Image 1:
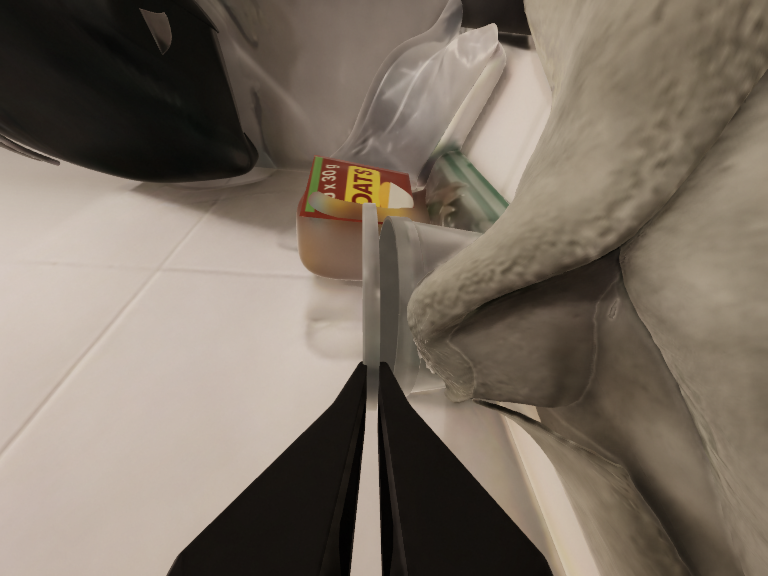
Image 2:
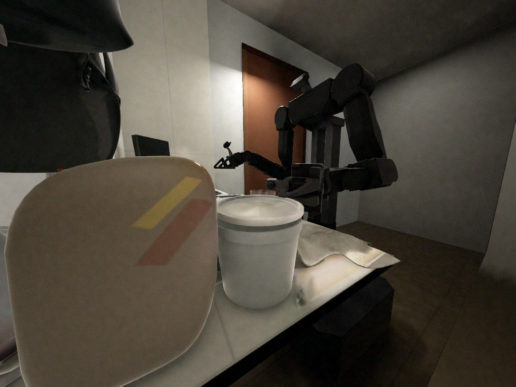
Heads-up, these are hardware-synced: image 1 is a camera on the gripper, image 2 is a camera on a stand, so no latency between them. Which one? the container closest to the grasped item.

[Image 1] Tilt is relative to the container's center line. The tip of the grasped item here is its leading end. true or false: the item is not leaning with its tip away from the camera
true
